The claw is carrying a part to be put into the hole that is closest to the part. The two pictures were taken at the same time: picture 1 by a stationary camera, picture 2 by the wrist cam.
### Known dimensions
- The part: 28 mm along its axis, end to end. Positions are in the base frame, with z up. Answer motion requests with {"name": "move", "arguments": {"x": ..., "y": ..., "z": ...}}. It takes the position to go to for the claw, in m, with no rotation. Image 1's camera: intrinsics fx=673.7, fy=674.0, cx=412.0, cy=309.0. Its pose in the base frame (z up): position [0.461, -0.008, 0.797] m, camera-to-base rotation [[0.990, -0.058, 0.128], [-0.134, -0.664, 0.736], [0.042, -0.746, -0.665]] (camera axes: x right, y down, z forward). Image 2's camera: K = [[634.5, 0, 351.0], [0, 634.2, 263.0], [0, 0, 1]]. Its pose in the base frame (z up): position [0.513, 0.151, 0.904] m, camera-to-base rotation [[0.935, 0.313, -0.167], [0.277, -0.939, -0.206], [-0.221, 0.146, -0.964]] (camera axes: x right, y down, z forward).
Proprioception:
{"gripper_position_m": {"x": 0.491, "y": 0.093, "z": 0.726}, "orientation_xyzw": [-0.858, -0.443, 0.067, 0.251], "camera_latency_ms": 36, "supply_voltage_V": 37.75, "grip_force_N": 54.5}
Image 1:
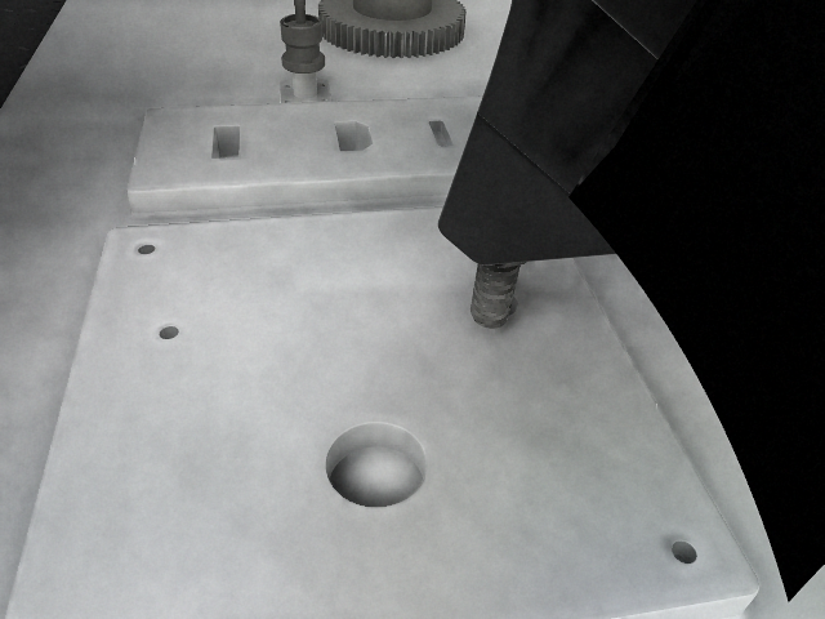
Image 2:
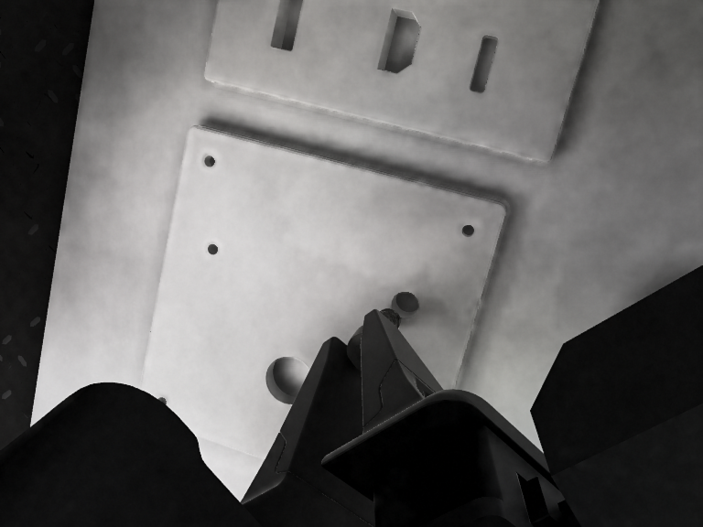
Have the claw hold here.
{"name": "move", "arguments": {"x": 0.491, "y": 0.093, "z": 0.726}}
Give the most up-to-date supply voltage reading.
37.75 V
